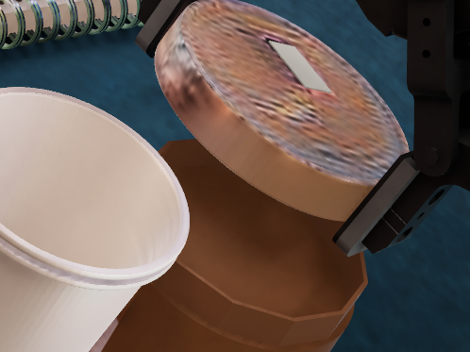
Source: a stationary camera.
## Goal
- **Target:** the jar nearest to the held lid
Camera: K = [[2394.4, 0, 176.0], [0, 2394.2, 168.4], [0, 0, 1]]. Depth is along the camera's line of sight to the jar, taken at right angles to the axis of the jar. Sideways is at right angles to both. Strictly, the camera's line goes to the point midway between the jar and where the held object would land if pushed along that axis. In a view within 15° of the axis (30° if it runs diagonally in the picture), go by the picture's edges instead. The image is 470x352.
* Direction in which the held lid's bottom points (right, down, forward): [-0.53, 0.71, 0.46]
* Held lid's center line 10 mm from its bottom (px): x=288, y=100
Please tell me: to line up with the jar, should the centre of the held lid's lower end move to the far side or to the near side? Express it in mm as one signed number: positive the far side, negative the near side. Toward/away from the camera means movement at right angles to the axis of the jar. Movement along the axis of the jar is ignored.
-25
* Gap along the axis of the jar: 18 mm
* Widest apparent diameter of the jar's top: 251 px
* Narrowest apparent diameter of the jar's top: 145 px
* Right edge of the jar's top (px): x=364, y=294
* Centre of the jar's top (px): x=255, y=226
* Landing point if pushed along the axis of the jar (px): x=245, y=165
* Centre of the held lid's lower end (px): x=270, y=124
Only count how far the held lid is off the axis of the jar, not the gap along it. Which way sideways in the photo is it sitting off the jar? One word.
left
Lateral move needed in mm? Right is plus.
12 mm
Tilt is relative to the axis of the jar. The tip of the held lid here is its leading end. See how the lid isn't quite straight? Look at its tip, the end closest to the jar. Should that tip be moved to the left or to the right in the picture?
Right
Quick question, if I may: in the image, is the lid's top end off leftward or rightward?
It is off 5° rightward.
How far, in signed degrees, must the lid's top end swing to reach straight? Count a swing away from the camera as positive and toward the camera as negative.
-8°
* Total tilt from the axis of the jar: 10°
